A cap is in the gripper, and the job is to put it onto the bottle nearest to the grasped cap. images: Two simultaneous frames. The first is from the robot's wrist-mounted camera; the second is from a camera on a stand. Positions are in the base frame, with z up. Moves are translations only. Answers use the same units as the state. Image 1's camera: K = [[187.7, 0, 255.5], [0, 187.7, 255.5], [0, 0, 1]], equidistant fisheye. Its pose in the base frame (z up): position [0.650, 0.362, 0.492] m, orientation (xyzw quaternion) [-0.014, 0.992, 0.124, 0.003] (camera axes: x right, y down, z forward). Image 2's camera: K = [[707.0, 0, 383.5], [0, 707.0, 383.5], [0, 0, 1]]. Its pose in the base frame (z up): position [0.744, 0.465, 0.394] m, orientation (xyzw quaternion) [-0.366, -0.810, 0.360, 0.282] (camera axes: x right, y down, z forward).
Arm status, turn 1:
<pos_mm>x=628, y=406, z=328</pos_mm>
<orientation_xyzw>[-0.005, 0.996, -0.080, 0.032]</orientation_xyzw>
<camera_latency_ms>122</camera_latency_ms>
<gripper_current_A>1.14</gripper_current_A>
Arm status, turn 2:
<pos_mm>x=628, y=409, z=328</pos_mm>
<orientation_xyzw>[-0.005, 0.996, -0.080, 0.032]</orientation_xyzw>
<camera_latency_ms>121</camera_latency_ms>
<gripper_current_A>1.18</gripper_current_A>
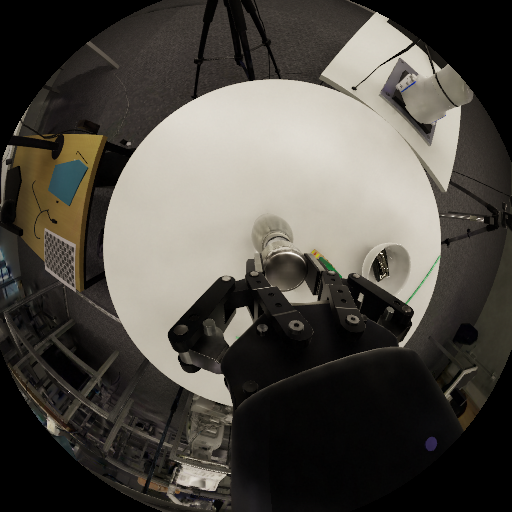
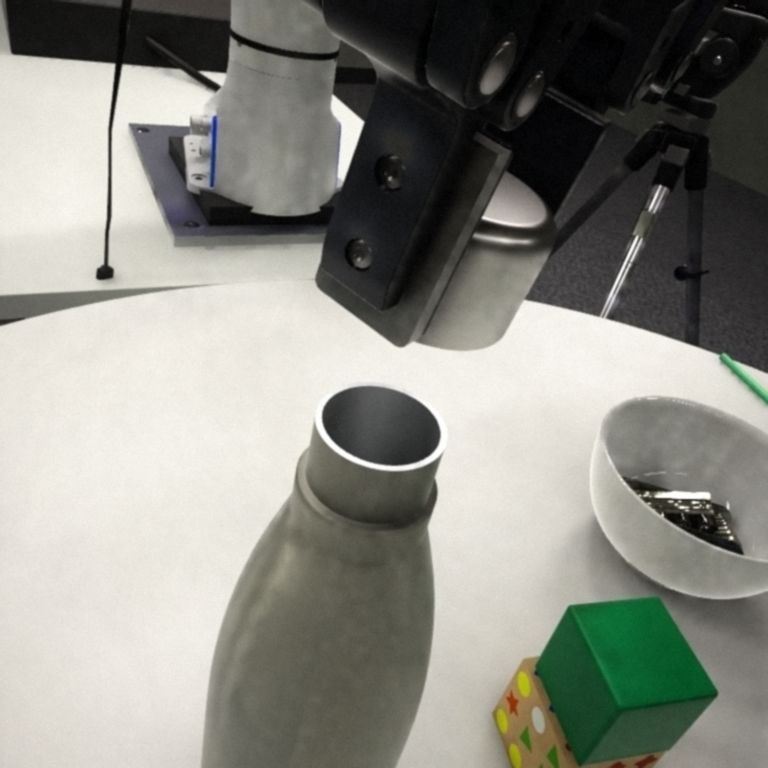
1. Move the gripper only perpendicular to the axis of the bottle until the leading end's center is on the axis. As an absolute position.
x=626, y=408, z=328
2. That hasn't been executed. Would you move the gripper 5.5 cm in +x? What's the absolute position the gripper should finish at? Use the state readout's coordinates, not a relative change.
x=683, y=409, z=328
